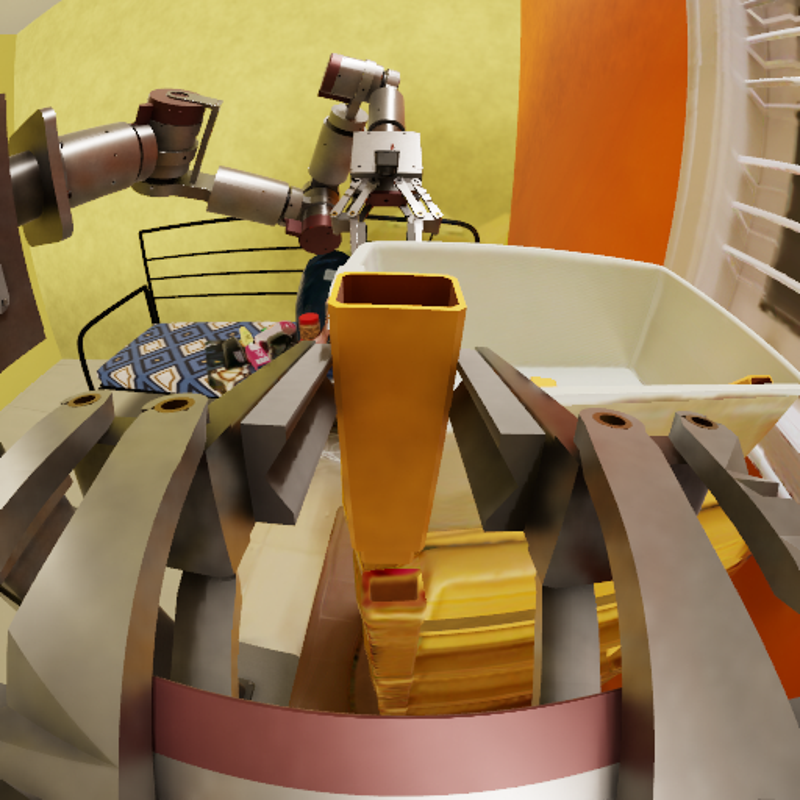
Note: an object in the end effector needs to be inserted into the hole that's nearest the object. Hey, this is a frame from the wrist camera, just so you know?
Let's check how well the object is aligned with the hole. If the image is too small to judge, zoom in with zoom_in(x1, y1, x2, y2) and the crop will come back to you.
zoom_in(190, 350, 490, 650)
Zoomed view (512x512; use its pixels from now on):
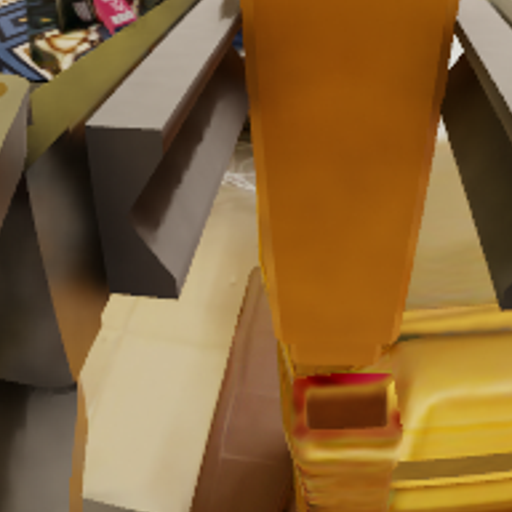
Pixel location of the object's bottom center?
[335, 341]
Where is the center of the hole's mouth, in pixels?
[346, 406]
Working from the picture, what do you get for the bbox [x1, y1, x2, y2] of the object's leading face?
[291, 317, 379, 365]
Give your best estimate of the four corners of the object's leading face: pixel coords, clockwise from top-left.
[293, 317], [377, 318], [379, 365], [291, 363]
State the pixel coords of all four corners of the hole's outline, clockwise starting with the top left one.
[305, 385], [386, 383], [389, 427], [305, 430]
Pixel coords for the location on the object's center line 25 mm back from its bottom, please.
[337, 300]
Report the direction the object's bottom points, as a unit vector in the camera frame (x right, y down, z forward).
[-0.04, 0.75, 0.66]
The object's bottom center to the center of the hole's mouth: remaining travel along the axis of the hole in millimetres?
30.1 mm
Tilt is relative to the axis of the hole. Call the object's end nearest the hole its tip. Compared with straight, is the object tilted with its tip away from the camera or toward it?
It's tilted with its tip away from the camera.
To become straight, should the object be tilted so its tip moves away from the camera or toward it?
It should be tilted so its tip moves toward the camera.
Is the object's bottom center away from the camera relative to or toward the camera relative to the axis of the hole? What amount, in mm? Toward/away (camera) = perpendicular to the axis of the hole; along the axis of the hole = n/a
away, 6.7 mm
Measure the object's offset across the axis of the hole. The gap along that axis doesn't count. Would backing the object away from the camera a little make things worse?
Yes
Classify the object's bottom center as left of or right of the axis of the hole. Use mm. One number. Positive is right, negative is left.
-3.5
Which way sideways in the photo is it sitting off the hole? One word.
left
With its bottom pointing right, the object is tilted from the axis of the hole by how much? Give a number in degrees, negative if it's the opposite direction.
-1
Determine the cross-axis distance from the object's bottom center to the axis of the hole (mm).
7.6 mm
